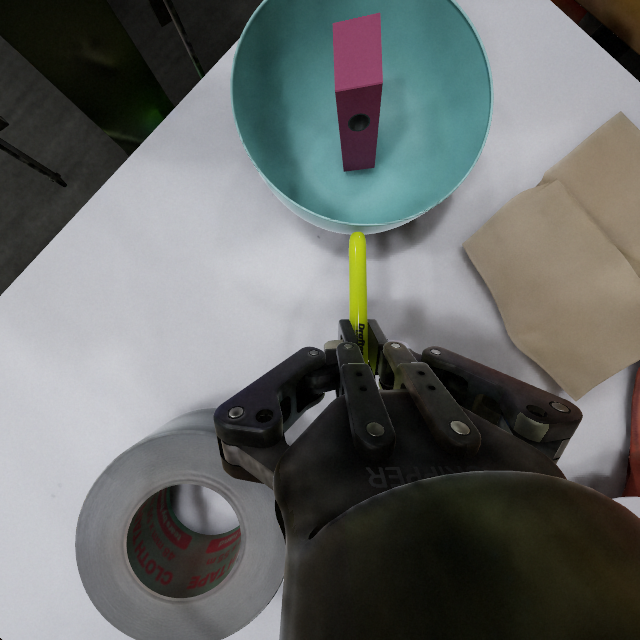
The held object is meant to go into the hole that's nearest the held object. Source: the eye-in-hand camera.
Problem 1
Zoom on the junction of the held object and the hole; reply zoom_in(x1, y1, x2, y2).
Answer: zoom_in(210, 80, 460, 330)
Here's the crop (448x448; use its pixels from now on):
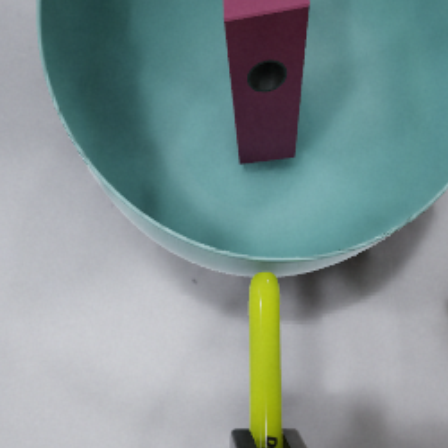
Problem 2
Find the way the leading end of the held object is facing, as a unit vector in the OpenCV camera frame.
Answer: [-0.01, -1.00, 0.05]
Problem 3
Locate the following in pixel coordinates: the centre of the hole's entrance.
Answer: (267, 76)
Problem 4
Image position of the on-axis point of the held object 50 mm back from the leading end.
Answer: (266, 406)
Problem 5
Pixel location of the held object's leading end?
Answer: (264, 275)
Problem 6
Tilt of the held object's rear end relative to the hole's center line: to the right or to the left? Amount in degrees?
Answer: Left, 1°
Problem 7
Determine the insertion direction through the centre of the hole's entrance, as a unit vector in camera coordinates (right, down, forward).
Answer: [-0.03, -1.00, 0.01]
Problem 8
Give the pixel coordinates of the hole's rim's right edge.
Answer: (284, 73)
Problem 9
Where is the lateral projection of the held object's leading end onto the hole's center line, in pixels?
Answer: (273, 274)
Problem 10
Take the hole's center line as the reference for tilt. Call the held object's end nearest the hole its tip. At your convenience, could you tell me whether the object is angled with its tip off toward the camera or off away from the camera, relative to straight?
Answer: Away
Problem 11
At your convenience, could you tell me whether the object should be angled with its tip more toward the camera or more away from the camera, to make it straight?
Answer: Toward
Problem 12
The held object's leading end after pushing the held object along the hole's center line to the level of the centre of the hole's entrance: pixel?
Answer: (257, 77)
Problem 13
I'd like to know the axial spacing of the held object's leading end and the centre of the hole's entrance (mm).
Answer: 75.8 mm
